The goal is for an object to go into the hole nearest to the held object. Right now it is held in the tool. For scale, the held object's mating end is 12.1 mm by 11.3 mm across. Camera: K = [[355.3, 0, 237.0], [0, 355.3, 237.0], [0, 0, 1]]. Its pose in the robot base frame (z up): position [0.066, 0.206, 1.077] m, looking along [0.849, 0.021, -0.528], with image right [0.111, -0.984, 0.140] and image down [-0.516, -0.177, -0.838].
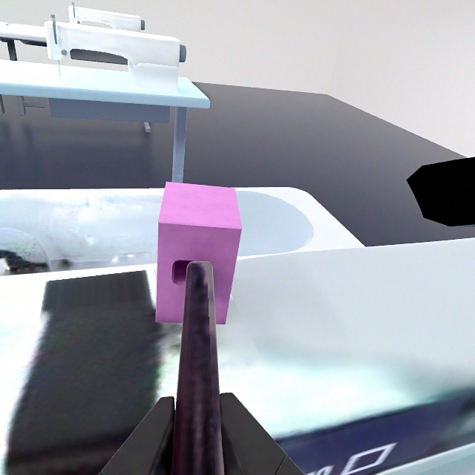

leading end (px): (199, 267)
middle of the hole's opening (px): (188, 273)
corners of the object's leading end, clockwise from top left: (187, 259), (211, 259), (211, 275), (188, 276)
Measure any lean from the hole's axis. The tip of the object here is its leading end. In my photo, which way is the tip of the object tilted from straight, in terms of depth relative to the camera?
Toward the camera
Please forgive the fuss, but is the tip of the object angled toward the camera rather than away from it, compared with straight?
Yes
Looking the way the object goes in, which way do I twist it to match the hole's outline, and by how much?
Clockwise, 6°
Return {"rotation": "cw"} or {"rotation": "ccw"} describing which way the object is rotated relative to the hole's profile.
{"rotation": "ccw"}
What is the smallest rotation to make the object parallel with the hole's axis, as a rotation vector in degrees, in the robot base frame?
[-2, 10, -1]
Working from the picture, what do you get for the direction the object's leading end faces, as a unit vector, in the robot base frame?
[0.96, 0.20, 0.17]
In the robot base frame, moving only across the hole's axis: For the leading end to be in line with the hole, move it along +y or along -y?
+y
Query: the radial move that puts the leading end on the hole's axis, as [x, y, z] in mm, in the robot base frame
[-0.9, 4.3, -8.9]
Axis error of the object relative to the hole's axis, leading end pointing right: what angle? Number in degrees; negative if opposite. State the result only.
0
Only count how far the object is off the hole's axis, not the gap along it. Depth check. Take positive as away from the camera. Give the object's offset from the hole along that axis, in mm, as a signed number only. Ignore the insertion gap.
-8.7
